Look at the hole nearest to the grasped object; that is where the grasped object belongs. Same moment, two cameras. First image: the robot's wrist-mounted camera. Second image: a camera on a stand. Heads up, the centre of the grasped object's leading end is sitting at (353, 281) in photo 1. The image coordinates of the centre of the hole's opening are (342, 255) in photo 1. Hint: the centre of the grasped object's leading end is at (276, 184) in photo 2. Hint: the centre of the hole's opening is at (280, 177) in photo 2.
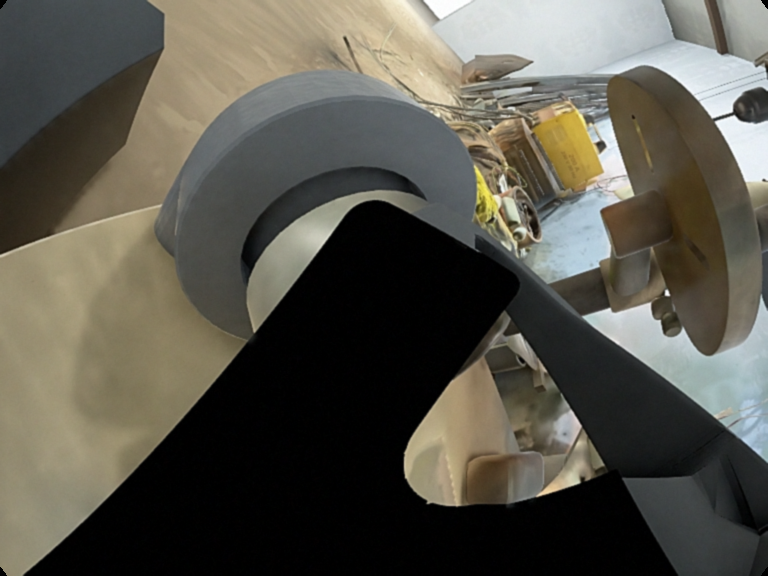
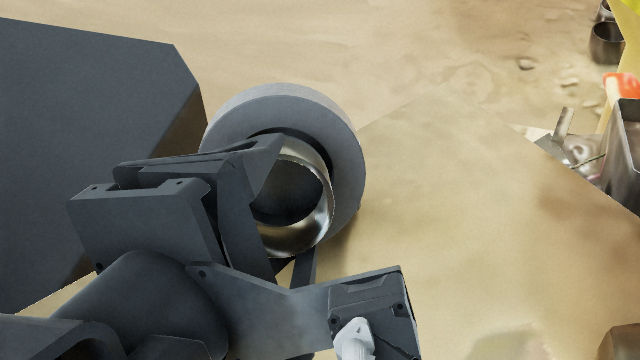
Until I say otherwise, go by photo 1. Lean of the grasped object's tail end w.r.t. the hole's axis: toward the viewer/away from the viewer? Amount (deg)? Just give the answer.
Away, 1°
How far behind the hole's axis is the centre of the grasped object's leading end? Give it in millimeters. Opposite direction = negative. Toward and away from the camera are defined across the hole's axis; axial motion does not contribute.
-3
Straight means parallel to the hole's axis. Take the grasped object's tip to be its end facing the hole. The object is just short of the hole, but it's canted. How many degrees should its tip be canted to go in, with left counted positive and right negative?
-2°
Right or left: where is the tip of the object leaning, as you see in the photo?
left
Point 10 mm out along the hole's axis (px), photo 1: (354, 281)
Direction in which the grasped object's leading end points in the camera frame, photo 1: [-0.43, -0.73, 0.53]
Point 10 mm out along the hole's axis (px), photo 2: (280, 185)
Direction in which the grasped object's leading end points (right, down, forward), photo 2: [-0.07, -0.37, 0.93]
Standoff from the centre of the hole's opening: 12 mm
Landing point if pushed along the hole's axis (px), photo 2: (276, 176)
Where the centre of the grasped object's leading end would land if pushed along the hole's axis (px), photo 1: (339, 250)
